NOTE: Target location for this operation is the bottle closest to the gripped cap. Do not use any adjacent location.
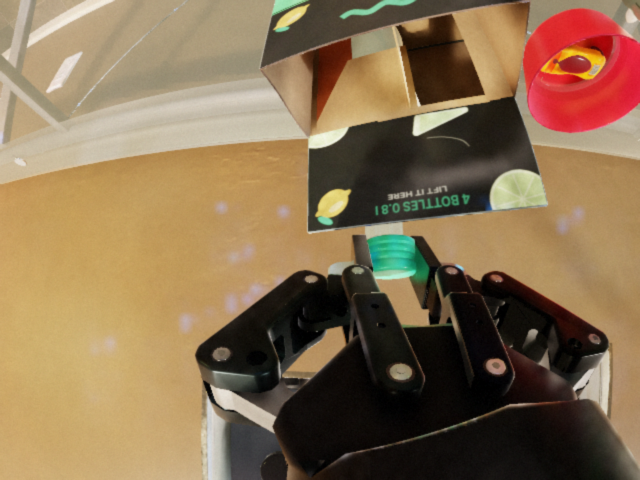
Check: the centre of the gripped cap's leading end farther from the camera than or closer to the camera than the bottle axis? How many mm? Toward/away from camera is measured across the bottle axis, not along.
3 mm closer

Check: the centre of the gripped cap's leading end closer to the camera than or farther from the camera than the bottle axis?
closer

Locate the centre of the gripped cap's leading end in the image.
(389, 241)

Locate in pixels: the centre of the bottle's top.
(384, 239)

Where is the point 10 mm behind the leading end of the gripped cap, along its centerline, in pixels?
(390, 261)

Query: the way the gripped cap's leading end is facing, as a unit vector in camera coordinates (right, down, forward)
[0.02, -0.95, 0.31]

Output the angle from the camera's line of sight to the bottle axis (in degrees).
73

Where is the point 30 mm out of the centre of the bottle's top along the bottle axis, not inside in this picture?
(386, 297)

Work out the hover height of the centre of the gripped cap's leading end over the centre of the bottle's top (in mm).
2

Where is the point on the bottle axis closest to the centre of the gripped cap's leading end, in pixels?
(384, 243)

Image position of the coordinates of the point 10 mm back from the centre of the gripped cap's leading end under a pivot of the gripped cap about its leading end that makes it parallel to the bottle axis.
(390, 261)

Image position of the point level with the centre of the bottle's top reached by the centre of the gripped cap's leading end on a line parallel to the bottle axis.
(389, 237)

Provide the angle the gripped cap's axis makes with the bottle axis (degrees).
0
